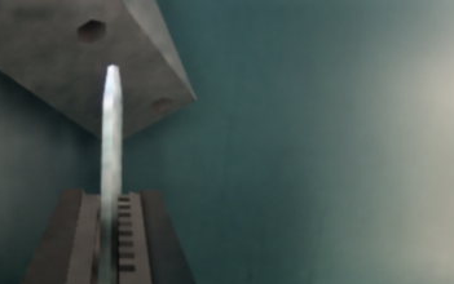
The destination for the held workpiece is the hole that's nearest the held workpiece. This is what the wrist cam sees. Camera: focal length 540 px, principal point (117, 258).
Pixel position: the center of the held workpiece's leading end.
(113, 68)
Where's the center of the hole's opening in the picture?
(91, 32)
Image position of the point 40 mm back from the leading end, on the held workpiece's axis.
(110, 252)
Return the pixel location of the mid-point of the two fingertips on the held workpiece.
(111, 223)
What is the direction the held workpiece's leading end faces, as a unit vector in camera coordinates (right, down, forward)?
[0.01, -0.95, 0.30]
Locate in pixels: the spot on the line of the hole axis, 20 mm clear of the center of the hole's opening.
(121, 112)
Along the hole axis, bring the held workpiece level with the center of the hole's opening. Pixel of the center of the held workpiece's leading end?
(99, 30)
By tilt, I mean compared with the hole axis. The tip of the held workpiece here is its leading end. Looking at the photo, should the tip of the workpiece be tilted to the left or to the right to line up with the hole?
To the left.
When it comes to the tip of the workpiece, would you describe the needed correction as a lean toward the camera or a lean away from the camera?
Toward
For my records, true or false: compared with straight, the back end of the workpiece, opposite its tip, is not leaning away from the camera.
True
